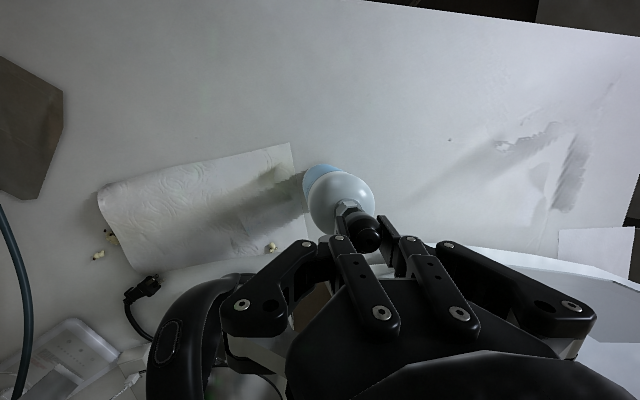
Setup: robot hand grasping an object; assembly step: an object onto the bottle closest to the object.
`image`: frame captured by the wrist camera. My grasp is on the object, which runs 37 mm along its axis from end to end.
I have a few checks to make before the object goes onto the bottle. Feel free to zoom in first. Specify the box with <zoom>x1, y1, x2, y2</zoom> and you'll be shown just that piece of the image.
<zoom>320, 170, 420, 270</zoom>
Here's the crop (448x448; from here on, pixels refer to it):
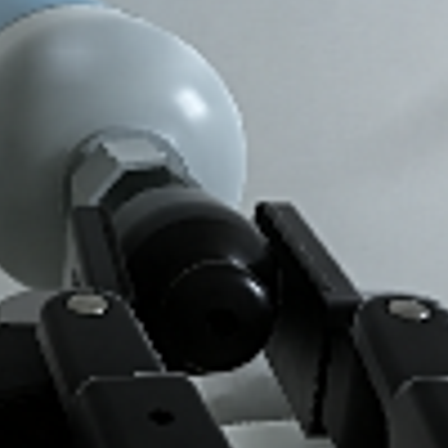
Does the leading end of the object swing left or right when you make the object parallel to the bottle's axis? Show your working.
Leading end at x=171, y=263
30 mm back along its center line: x=211, y=309
If it were straight, that would be at x=231, y=334
The difference has a component of 20.6 px left
At about 6.68 px/mm, that's 20.6 / 6.68 = 3.1 mm
Its rear end leans asin(3.1 / 30) = 6° that way, so its leading end points right
Final answer: left
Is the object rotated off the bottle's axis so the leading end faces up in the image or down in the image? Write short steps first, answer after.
Leading end at x=171, y=263
30 mm back along its center line: x=211, y=309
If it were straight, that would be at x=231, y=334
The difference has a component of 24.2 px up in the image
At about 6.46 px/mm, that's 24.2 / 6.46 = 3.7 mm
Its rear end leans asin(3.7 / 30) = 7° that way, so its leading end points down in the image
Final answer: down
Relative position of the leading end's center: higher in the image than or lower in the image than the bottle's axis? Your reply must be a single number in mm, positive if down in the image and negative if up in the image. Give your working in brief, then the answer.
Leading end at x=171, y=263, bottle at x=147, y=217
Gap along the axis ≈ 7.3 mm
Pushed straight on, it lands at x=160, y=249
Its miss has a component of 33.0 px down in the image
Scale that way ≈ 5.3 px/mm
Offset = 33.0 / 5.3 = 6.2 mm
Final answer: +6.2
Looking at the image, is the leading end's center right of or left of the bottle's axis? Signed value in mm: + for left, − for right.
-2.6
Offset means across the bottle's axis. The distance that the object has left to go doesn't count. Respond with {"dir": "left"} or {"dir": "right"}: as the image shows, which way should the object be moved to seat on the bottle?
{"dir": "left"}
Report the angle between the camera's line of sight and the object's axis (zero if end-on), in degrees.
17 degrees
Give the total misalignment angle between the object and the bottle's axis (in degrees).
9 degrees
